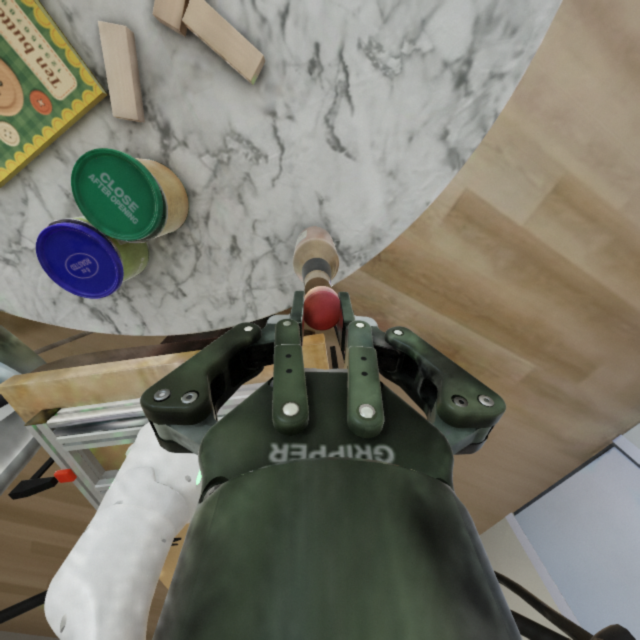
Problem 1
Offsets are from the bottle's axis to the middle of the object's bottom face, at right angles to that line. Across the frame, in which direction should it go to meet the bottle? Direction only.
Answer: left
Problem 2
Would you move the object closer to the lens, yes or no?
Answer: No
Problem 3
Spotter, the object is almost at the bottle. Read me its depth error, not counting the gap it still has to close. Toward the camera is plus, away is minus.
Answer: +2 mm
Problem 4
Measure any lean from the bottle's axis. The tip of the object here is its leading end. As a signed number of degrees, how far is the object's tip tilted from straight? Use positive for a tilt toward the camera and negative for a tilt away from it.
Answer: -9°
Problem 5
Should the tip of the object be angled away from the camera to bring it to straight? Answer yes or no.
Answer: no
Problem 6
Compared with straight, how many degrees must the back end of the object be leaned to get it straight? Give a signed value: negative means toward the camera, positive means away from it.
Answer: +9°
